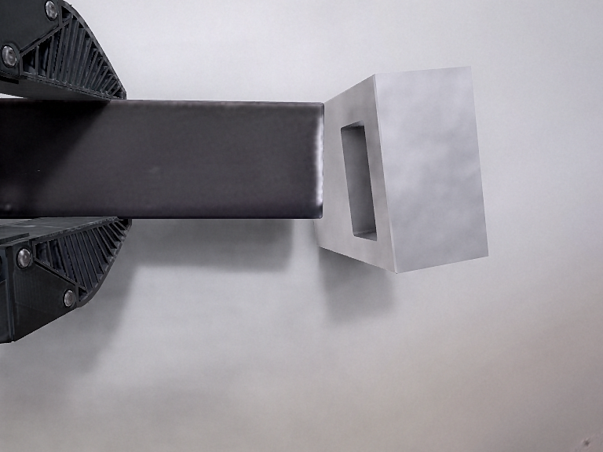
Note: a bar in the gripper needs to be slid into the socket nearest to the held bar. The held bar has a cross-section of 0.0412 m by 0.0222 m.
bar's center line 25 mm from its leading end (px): (253, 160)
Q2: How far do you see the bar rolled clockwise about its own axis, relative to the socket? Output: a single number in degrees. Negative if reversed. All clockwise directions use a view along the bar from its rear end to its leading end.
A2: 4
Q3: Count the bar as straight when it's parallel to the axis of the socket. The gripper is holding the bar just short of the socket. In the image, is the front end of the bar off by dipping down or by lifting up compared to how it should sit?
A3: down
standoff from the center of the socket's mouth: 12.1 mm
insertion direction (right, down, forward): [0.96, -0.15, 0.25]
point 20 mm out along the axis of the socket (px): (307, 189)
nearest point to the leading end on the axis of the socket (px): (327, 186)
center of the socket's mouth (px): (358, 181)
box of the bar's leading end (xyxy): [317, 101, 324, 219]
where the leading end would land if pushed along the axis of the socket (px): (351, 157)
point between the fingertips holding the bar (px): (100, 159)
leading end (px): (320, 160)
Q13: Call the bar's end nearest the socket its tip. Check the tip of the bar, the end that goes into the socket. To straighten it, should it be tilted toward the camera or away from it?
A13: Away from it
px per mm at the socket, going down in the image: 2.7
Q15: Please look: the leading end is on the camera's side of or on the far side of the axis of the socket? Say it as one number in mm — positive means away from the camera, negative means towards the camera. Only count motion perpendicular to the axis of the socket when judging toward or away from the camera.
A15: 4.2
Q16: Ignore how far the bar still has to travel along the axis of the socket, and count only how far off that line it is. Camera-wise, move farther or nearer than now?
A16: Nearer
